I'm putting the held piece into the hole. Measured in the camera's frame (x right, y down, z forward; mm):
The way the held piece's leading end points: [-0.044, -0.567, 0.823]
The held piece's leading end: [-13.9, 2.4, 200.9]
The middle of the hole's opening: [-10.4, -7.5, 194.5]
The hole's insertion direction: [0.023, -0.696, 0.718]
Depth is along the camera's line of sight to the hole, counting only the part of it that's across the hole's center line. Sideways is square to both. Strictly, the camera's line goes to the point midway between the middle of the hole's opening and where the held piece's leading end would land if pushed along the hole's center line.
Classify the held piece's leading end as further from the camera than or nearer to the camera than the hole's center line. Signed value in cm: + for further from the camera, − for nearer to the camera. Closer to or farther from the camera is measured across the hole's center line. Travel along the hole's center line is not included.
1.19

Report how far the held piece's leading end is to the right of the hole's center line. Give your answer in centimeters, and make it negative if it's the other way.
-0.21

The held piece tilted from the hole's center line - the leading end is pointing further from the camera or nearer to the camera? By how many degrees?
Further, 10°

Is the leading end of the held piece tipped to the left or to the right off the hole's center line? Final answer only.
Left
